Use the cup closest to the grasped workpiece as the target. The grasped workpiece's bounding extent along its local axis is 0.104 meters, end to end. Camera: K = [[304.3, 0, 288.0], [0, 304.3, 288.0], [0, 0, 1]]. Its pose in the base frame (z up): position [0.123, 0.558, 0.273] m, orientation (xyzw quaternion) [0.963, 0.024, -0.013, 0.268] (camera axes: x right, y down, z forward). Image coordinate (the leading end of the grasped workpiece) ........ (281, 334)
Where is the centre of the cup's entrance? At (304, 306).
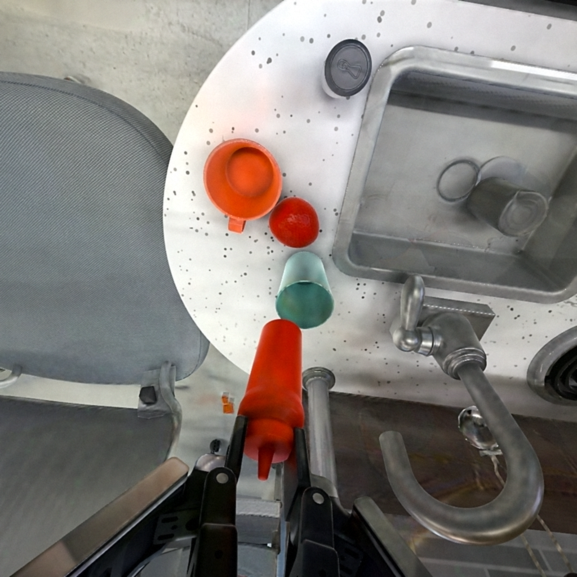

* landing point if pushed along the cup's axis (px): (283, 313)

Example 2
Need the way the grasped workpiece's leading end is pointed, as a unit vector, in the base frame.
[0.03, 0.02, -1.00]
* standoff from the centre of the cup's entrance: 26 mm
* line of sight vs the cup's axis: 34°

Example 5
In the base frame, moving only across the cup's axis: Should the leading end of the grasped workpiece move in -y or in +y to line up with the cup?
+y

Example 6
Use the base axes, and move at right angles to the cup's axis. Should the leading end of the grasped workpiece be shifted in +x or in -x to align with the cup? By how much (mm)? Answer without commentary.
17 mm +x

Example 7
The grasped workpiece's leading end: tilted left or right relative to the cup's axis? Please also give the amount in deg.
2° right
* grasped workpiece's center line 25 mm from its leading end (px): (278, 357)

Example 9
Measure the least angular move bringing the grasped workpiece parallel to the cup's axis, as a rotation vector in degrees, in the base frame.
[-1, 2, 0]
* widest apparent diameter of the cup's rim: 56 px
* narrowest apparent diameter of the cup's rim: 46 px
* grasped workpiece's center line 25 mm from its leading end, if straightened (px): (279, 357)
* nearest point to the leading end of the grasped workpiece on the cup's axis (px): (304, 326)

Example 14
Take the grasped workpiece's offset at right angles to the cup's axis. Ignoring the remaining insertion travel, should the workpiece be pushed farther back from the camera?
No.

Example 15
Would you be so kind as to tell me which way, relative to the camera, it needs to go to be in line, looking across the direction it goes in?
Toward the camera

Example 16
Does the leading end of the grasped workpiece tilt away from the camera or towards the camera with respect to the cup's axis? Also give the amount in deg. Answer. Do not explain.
1° towards
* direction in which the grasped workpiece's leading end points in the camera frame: [0.07, -0.53, 0.85]
